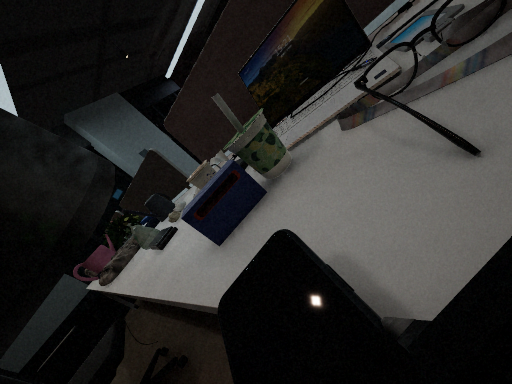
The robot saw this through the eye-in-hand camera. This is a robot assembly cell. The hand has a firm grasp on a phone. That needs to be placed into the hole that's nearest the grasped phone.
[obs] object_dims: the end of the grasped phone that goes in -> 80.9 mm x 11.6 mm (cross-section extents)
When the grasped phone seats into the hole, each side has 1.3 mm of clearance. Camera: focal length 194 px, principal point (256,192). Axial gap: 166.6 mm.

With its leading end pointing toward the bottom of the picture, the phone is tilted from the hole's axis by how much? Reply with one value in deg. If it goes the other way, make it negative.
-12

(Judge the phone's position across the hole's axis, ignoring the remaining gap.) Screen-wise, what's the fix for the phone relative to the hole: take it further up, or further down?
Take it further up on the screen.

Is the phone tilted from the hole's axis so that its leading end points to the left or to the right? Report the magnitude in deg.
7 deg left

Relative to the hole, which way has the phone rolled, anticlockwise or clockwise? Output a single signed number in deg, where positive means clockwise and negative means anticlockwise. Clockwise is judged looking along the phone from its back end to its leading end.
-6

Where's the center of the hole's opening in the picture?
(217,195)

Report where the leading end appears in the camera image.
(251,265)

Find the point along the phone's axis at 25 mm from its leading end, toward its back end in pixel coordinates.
(265,292)

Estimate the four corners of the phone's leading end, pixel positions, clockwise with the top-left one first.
(275,228), (283,234), (228,300), (218,297)

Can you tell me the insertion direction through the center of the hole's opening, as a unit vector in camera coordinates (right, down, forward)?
[-0.29, -0.18, 0.94]

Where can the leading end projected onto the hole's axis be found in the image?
(240,240)

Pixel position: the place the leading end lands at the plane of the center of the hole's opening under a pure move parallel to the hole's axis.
(222,208)
